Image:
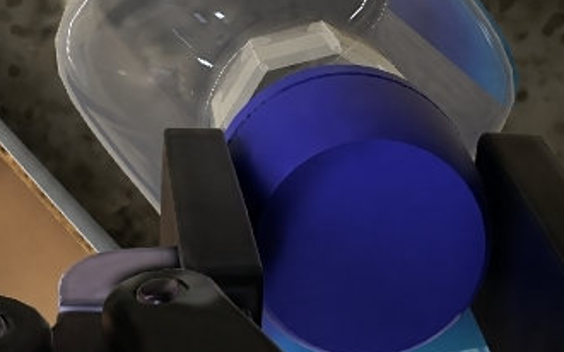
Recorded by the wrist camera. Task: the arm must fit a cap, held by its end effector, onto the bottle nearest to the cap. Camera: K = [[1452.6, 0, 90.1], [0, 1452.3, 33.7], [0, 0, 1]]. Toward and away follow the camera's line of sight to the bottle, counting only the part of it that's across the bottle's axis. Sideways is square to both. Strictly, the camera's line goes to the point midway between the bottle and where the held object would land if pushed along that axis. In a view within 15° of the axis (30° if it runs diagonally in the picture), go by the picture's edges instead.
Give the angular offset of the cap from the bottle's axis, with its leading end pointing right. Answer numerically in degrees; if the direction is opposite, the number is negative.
-0.4

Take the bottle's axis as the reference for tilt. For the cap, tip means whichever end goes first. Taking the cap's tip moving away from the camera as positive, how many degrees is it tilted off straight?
-4.0°

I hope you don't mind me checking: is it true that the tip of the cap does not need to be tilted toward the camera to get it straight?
Yes

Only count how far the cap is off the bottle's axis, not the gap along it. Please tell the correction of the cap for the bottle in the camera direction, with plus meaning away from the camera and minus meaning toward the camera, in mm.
-4.5 mm

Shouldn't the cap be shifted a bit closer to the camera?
Yes
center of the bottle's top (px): (322, 145)
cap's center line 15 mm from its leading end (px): (358, 229)
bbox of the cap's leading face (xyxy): [207, 62, 465, 306]
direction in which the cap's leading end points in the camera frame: [0.00, -0.22, 0.98]
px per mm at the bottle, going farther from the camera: 7.8
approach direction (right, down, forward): [0.04, -0.16, 0.99]
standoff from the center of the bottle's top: 3.5 mm
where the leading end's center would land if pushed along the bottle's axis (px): (333, 179)
